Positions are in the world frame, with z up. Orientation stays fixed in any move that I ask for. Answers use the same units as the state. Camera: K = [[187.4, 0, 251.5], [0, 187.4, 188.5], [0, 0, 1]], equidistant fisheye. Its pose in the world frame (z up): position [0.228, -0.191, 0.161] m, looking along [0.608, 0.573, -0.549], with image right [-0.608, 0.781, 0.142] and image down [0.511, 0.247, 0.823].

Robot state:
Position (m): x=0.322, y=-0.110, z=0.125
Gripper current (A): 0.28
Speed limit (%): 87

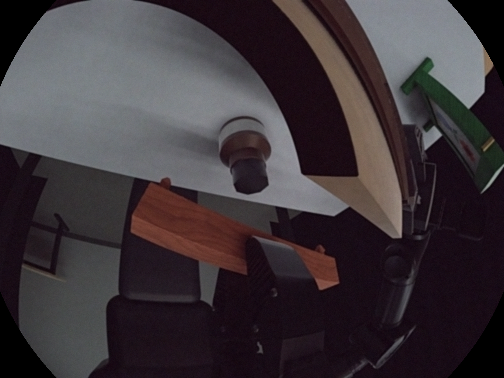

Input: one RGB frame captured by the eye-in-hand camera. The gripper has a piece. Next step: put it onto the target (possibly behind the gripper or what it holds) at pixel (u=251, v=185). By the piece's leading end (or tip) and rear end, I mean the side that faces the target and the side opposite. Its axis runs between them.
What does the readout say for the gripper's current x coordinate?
0.322
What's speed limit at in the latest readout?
87%
